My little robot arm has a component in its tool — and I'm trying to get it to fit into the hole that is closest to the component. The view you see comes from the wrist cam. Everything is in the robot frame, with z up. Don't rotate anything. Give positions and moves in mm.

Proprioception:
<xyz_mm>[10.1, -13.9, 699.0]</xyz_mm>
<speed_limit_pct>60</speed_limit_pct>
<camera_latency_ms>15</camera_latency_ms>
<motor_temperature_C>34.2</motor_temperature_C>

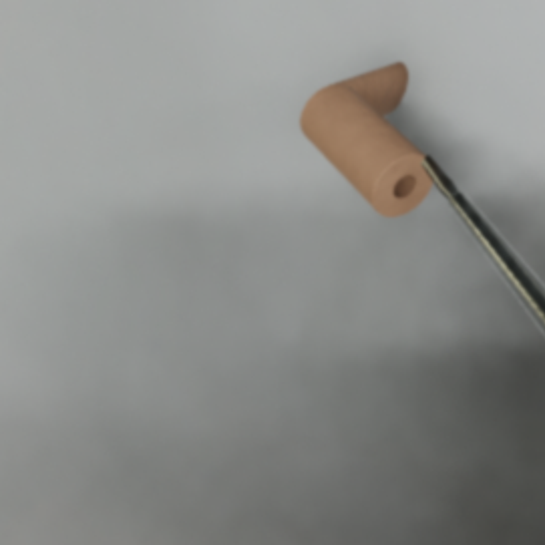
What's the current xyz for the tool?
[10.1, -13.9, 699.0]
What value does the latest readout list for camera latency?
15 ms
